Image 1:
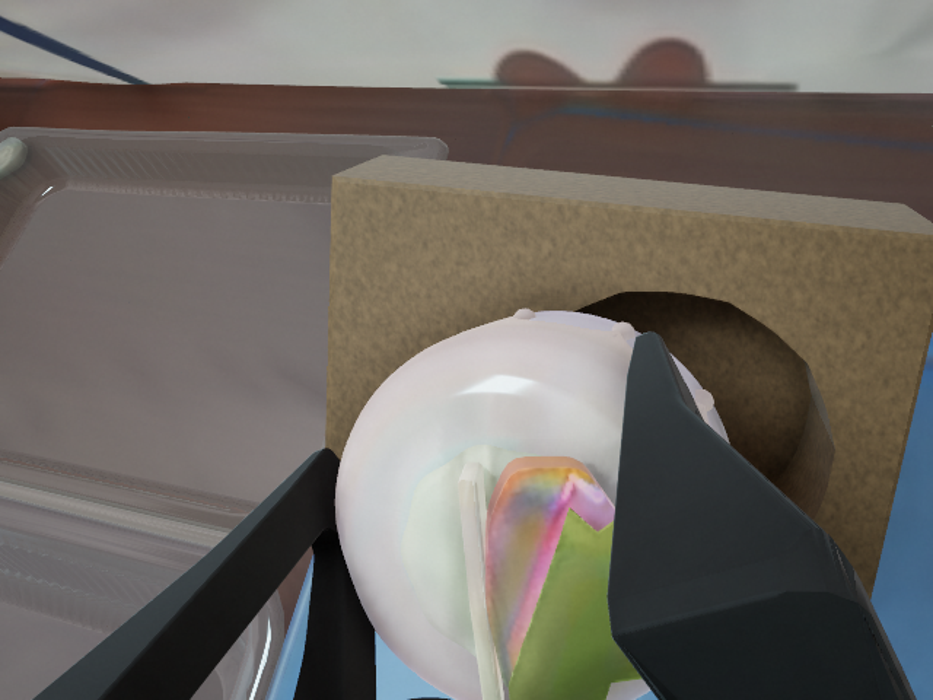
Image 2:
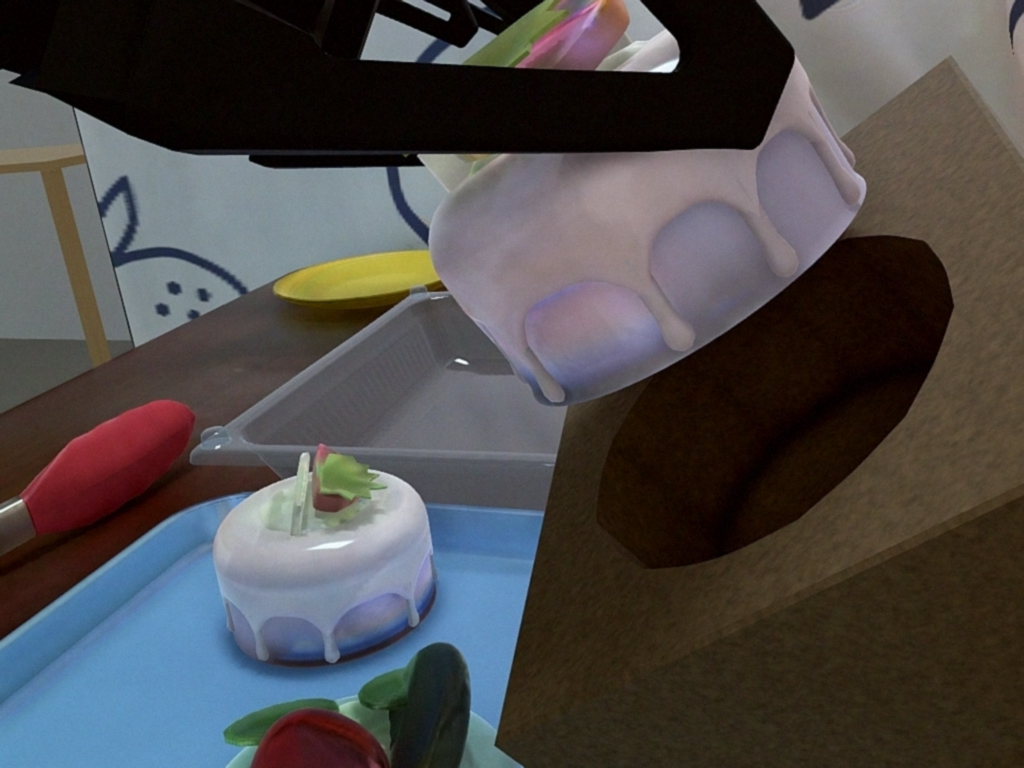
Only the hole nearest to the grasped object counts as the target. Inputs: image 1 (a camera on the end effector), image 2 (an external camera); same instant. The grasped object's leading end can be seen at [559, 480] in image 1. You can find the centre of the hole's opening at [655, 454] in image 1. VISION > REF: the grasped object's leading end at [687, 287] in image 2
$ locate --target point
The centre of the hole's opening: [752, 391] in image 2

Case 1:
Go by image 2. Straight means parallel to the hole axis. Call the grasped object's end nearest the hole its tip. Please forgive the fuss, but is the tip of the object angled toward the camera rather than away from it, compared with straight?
Yes

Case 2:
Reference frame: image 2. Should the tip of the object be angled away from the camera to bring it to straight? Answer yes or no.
yes

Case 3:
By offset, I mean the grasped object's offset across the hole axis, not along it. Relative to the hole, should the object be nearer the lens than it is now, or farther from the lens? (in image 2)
Nearer

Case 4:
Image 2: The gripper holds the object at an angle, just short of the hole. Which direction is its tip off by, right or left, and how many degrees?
Left, 9.9 degrees

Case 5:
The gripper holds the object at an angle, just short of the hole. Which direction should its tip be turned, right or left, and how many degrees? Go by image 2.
Right, 9.9 degrees
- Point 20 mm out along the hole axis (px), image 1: [655, 497]
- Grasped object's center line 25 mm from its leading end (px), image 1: [525, 521]
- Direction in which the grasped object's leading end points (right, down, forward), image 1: [0.32, -0.16, 0.93]
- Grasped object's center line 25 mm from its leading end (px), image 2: [607, 168]
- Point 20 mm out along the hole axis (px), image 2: [671, 310]
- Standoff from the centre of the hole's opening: 14.0 mm
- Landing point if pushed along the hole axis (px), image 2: [739, 339]
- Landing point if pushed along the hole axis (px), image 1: [566, 451]
